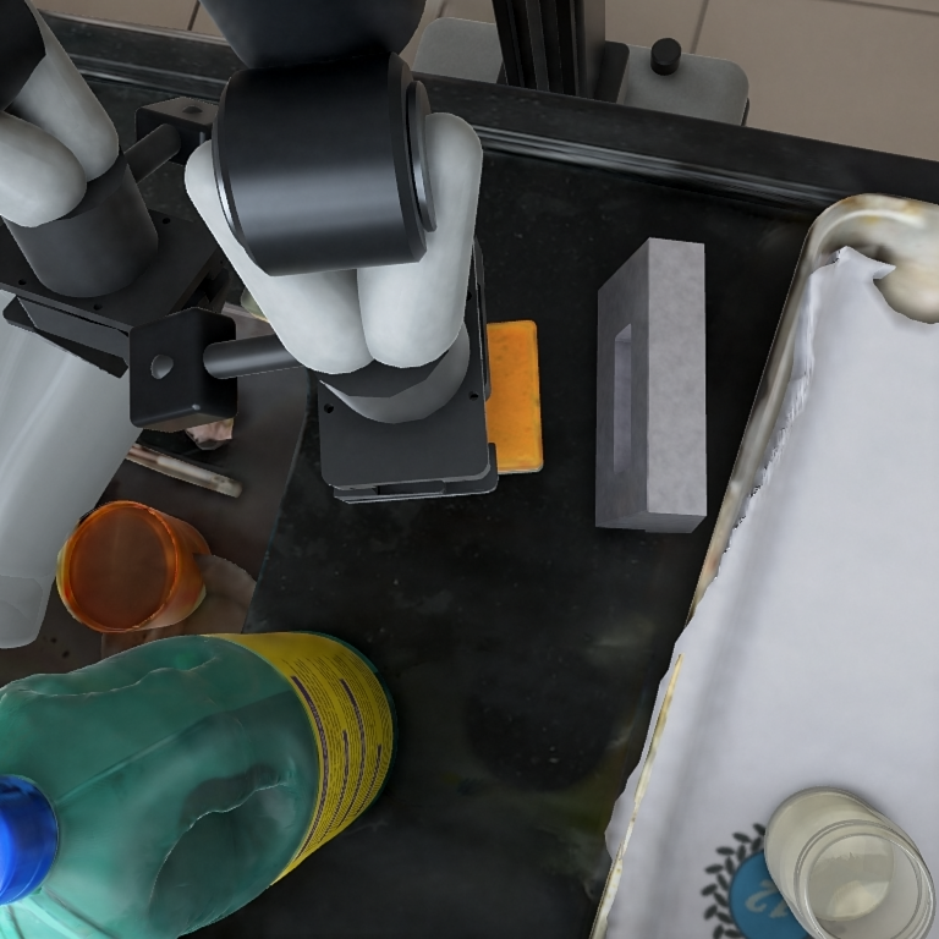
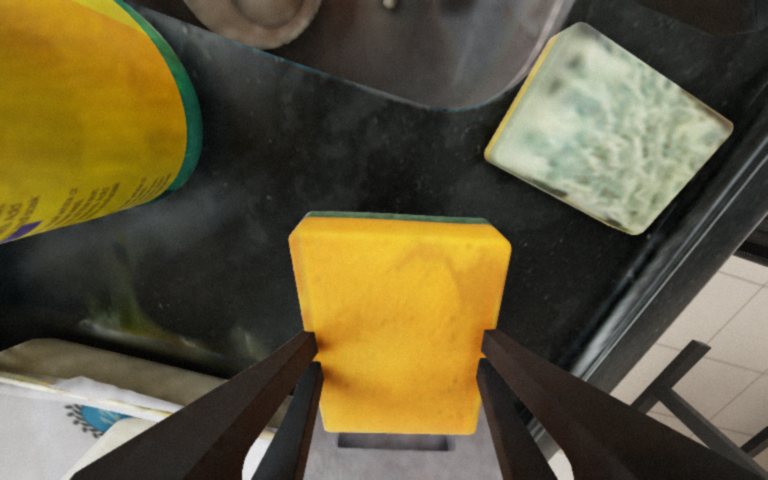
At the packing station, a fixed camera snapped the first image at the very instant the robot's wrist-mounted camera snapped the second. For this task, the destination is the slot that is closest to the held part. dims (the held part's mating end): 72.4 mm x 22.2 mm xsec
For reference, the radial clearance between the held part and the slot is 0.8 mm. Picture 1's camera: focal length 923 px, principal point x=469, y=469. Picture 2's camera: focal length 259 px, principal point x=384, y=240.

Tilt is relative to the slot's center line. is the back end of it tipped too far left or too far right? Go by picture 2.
left

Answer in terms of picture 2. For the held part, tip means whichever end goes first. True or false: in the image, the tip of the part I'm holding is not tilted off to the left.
True

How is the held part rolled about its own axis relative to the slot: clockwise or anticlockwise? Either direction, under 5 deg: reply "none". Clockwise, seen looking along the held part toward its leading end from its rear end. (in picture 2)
none

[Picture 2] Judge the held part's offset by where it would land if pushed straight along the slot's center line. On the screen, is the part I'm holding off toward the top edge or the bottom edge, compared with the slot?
bottom

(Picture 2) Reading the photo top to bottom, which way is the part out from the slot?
Toward the bottom

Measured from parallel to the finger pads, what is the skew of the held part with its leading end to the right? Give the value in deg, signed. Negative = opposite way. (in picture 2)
-1.3

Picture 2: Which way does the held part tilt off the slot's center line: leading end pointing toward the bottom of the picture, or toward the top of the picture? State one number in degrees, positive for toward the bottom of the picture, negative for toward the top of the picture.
16.0

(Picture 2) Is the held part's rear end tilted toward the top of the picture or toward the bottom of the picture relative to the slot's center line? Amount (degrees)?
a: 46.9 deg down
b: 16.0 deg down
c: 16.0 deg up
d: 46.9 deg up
c

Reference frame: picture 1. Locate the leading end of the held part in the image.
x=540, y=395

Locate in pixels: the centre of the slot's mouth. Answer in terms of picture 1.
x=622, y=399

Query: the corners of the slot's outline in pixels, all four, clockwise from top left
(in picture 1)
x=614, y=336, x=631, y=322, x=630, y=468, x=613, y=475

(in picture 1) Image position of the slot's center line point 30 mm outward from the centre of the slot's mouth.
x=565, y=394

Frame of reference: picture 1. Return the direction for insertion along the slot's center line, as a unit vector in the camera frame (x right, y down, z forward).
[0.98, 0.06, 0.19]

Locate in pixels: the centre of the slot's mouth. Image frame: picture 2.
x=395, y=426

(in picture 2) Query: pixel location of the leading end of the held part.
x=398, y=412

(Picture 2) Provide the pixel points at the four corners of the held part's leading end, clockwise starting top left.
x=333, y=390, x=462, y=392, x=474, y=436, x=324, y=434

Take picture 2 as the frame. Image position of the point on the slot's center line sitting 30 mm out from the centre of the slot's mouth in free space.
x=400, y=411

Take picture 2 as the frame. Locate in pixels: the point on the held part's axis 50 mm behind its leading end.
x=399, y=339

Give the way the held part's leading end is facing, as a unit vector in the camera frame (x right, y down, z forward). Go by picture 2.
[0.01, 0.90, 0.43]

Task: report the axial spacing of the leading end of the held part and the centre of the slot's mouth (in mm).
44.3 mm

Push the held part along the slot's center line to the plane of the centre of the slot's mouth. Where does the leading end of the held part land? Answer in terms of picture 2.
x=391, y=433

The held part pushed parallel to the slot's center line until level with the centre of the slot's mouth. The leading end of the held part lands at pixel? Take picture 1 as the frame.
x=625, y=402

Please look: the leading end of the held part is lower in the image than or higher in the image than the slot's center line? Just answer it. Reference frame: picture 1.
lower

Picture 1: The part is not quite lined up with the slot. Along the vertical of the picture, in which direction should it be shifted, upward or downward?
Upward

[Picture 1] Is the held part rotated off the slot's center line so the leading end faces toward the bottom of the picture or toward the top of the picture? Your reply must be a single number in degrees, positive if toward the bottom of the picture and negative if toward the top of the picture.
-8.2
